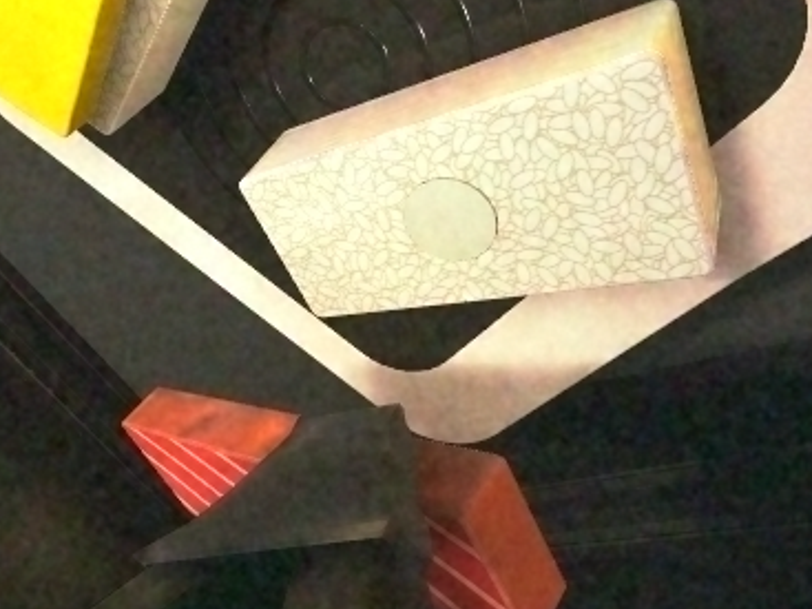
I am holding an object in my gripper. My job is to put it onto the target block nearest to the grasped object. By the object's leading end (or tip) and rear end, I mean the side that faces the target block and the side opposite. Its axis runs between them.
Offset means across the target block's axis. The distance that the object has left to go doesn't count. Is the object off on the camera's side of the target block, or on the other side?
the other side
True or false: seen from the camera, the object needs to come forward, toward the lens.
True
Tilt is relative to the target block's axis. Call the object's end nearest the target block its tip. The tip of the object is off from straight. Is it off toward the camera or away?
toward
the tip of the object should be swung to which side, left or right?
left
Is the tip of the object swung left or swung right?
It's swung right.
